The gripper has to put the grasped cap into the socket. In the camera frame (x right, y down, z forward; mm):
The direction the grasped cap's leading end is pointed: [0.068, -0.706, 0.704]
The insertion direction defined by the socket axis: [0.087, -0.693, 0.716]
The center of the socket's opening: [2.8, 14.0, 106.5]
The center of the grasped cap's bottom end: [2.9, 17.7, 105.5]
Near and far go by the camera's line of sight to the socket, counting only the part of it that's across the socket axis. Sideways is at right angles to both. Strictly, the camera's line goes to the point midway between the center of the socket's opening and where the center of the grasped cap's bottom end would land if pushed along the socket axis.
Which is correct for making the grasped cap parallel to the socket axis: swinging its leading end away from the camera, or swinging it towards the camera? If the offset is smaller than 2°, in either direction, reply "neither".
neither
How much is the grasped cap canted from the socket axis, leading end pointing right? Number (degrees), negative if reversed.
-1
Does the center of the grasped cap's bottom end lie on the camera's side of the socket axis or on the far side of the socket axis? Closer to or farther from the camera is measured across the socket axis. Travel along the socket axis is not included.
Far side
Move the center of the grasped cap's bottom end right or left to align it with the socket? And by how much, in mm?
Left, 0.5 mm
